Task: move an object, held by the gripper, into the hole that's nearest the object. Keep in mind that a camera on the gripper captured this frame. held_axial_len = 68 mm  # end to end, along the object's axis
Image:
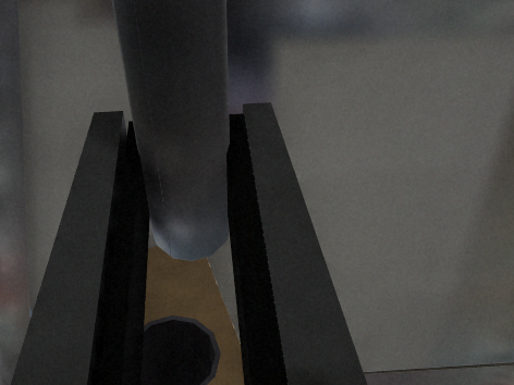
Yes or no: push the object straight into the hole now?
No. Tilt the object's back end 8° away from the viewer, pivoting on its leading end. Move the object 5.4 mm to the left and 2.7 mm away from the viewer. Then guide it straight in.

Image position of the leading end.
x=192, y=231

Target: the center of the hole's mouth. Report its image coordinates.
x=171, y=356

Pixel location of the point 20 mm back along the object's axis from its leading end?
x=182, y=137

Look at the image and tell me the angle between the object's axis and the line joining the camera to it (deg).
37

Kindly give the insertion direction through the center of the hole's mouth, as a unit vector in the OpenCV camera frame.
[0.01, 0.82, 0.57]

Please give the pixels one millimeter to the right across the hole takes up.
5.4

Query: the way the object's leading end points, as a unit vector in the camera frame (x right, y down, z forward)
[0.01, 0.73, 0.68]

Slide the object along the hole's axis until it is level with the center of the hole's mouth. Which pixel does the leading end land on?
x=202, y=365

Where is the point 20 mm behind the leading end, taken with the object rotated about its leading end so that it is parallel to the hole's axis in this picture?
x=184, y=123

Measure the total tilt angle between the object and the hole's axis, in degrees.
8
